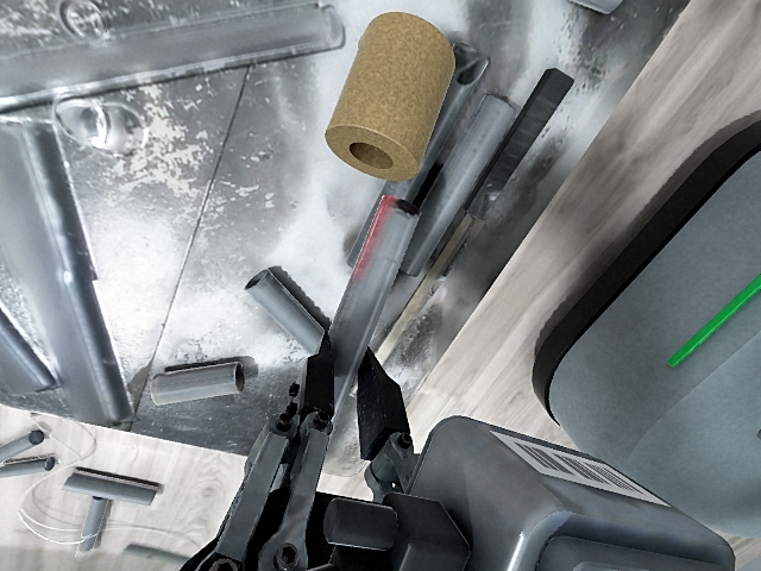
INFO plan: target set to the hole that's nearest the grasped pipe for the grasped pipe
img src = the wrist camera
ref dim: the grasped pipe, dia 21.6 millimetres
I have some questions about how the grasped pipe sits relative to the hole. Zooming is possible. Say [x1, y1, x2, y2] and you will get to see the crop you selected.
[310, 100, 580, 370]
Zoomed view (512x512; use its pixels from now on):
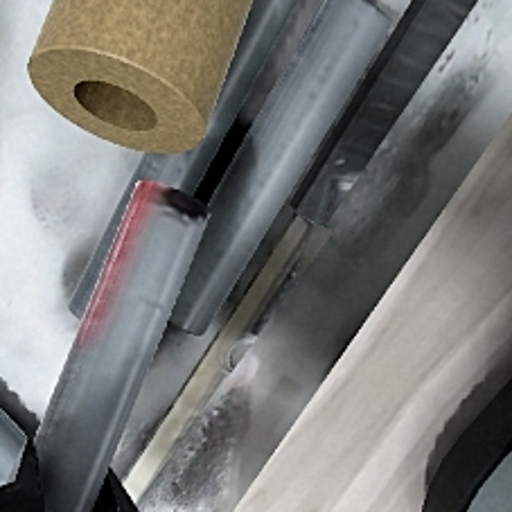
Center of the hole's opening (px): (115, 107)
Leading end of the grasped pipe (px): (173, 198)
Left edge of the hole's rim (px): (73, 90)
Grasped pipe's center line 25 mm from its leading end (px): (139, 284)
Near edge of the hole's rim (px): (119, 86)
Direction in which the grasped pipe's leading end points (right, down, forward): [0.37, -0.93, 0.00]
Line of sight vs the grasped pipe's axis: 77°
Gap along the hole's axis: 15 mm
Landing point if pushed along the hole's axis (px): (191, 149)
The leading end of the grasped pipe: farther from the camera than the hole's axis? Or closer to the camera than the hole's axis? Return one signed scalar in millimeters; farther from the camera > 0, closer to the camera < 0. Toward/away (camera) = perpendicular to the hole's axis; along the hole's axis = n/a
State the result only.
+7
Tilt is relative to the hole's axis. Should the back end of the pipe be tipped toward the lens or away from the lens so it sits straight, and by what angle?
Toward the lens, 5°
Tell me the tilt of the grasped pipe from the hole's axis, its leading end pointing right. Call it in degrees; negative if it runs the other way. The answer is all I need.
+1
